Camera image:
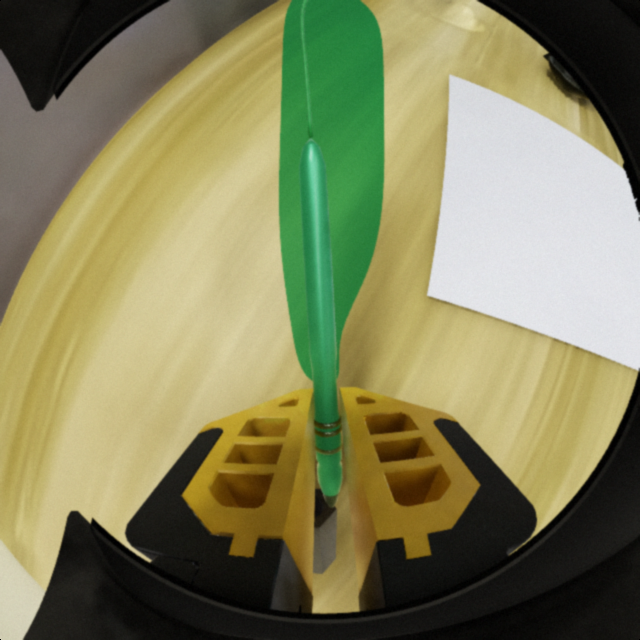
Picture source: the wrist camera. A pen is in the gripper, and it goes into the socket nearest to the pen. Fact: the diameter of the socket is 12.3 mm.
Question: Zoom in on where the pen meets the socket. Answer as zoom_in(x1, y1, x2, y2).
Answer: zoom_in(270, 400, 420, 550)
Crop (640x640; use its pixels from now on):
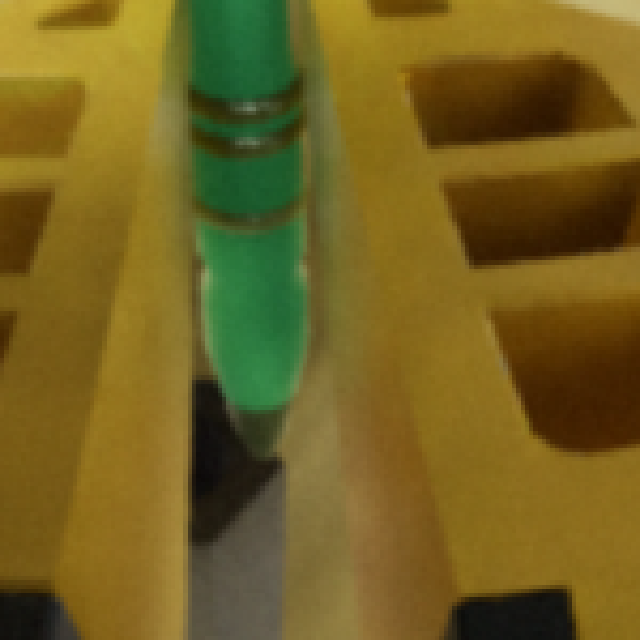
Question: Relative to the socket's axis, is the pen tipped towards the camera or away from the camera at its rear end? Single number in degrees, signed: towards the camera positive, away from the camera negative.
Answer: -10
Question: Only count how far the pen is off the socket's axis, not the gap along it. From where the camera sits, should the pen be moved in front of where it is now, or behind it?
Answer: behind
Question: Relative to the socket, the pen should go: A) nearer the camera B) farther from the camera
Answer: B
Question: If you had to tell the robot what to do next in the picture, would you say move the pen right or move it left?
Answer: I'd say move it left.
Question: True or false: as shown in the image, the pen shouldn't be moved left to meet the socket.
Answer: False
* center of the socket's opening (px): (162, 454)
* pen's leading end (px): (263, 454)
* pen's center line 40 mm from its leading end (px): (242, 85)
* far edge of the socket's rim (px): (161, 403)
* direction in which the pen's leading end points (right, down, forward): [0.06, 0.98, 0.21]
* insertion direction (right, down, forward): [0.03, 0.93, 0.37]
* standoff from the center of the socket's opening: 3.2 mm
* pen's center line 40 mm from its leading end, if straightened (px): (261, 138)
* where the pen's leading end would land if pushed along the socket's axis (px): (263, 472)
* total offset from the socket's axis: 9.5 mm
